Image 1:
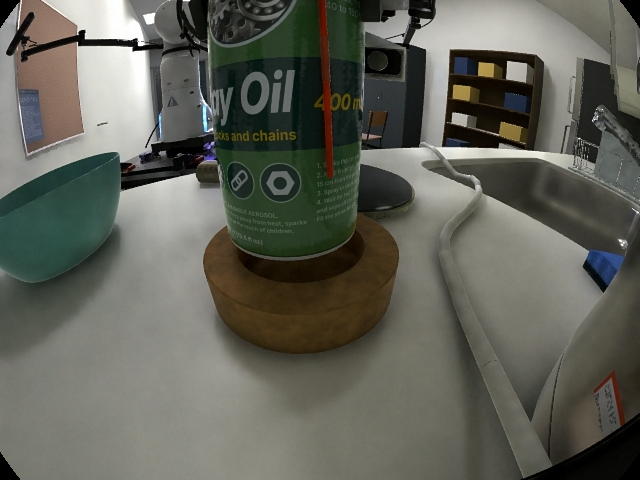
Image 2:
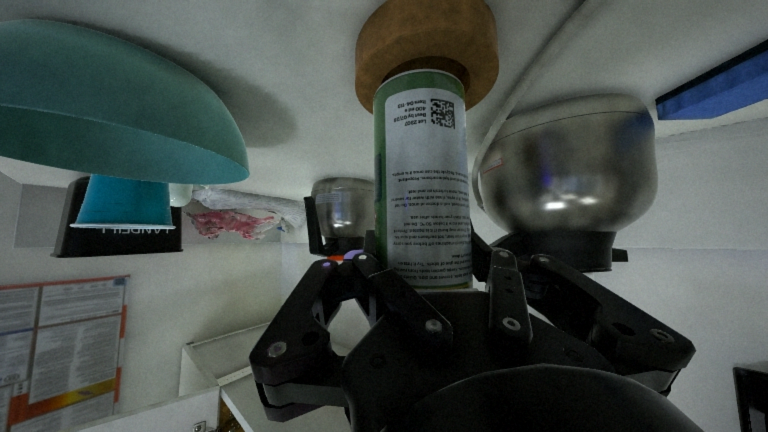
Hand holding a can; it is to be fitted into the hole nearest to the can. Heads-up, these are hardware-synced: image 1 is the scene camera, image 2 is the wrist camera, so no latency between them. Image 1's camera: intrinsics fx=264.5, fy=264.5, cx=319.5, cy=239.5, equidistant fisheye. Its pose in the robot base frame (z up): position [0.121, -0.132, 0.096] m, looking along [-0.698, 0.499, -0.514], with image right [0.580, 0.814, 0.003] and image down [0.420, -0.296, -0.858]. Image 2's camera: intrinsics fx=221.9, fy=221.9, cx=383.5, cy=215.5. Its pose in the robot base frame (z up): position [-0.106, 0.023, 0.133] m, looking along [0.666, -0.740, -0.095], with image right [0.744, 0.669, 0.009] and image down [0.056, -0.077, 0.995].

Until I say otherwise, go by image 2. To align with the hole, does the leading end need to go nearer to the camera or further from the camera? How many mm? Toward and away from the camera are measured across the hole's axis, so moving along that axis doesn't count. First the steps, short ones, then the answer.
Image 2: leading end at (417, 99), hole at (423, 91)
Image 1: leading end at (292, 225), hole at (300, 241)
Let g be the gap along the axis, d the offset away from image 2's camera, and s the offset to the right in image 2
s ≈ -4.4 mm
In image 2 it looks 4.3 mm out along the axis: 0.83 g + 0.56 d + 0.01 s = 4.3
In image 1 it looks 8.5 mm out along the axis: 0.86 g - 0.51 d - 0.07 s = 8.5
Solving: g = 7.5 mm, d = -3.4 mm
=> 3.4 mm further
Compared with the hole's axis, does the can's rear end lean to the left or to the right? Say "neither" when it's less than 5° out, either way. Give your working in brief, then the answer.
Leading end at (417, 99)
50 mm back along its center line: (419, 166)
If it were straight, that would be at (418, 165)
The difference has a component of 0.1 px to the right
At about 1.42 px/mm, that's 0.1 / 1.42 = 0.1 mm
Its rear end leans asin(0.1 / 50) = 0° that way
=> neither
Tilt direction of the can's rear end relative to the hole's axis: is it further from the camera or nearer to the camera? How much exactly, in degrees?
1° further
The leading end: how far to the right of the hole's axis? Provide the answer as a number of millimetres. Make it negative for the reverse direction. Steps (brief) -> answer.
Leading end at (417, 99), hole at (423, 91)
Gap along the axis ≈ 7.6 mm
Pushed straight in, it lands at (417, 89)
Its miss has a component of 6.1 px to the left
Scale that way ≈ 1.38 px/mm
Offset = 6.1 / 1.38 = 4.4 mm
=> -4.4
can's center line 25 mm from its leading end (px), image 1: (289, 178)
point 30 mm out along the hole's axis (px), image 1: (298, 186)
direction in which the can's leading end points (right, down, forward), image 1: [0.00, 0.85, 0.53]
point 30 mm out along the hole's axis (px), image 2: (424, 130)
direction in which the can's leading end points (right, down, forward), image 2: [-0.01, -1.00, 0.08]
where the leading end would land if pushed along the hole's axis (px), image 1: (292, 238)
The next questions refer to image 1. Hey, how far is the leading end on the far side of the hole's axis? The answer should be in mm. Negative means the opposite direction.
3.9
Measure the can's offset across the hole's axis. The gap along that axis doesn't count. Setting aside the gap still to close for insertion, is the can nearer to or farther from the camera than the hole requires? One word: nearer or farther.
farther
